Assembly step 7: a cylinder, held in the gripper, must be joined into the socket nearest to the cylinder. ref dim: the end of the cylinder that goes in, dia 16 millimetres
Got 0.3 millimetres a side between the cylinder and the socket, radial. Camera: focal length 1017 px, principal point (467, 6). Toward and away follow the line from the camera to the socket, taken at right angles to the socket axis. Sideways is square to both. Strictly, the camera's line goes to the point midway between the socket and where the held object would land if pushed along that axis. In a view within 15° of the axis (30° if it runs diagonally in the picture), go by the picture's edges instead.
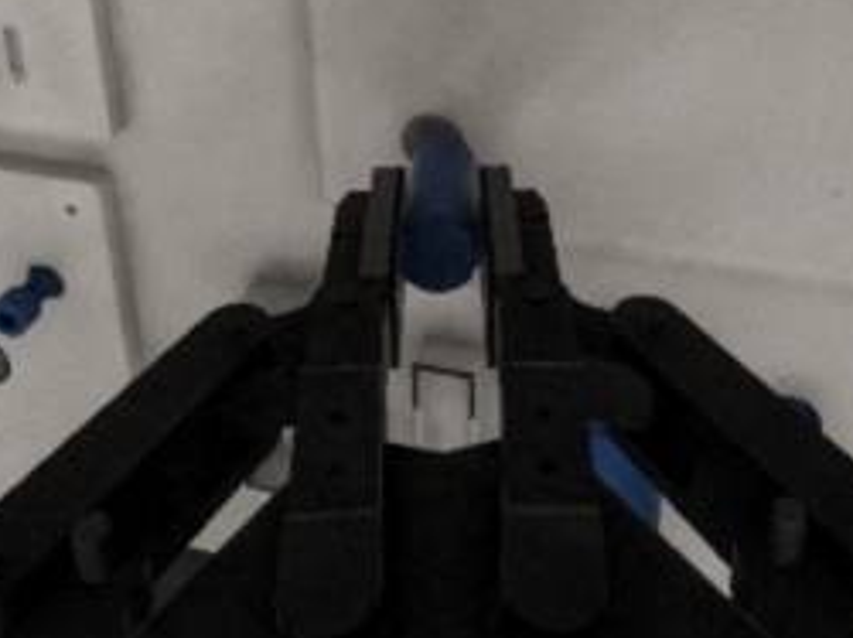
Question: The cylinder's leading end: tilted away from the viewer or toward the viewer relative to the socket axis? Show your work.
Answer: Leading end at (444, 167)
30 mm back along its center line: (441, 216)
If it were straight, that would be at (407, 241)
The difference has a component of 33.3 px toward the viewer
At about 3.71 px/mm, that's 33.3 / 3.71 = 9.0 mm
Its rear end leans asin(9.0 / 30) = 17° that way, so its leading end points away from the viewer
Answer: Away

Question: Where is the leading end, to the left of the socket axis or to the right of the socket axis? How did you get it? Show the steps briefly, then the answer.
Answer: Leading end at (444, 167), socket at (432, 144)
Gap along the axis ≈ 9.4 mm
Pushed straight in, it lands at (454, 147)
Its miss has a component of 20.7 px to the right
Scale that way ≈ 4.0 px/mm
Offset = 20.7 / 4.0 = 5.2 mm
Answer: Right

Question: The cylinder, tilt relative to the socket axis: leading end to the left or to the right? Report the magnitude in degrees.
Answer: Left, 8°

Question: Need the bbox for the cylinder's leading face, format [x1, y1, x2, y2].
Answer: [411, 136, 477, 198]

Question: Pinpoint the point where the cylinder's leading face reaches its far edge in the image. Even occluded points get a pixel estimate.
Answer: (430, 196)

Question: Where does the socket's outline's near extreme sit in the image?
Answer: (445, 118)

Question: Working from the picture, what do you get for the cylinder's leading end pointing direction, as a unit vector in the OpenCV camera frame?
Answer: [0.00, -0.19, 0.98]
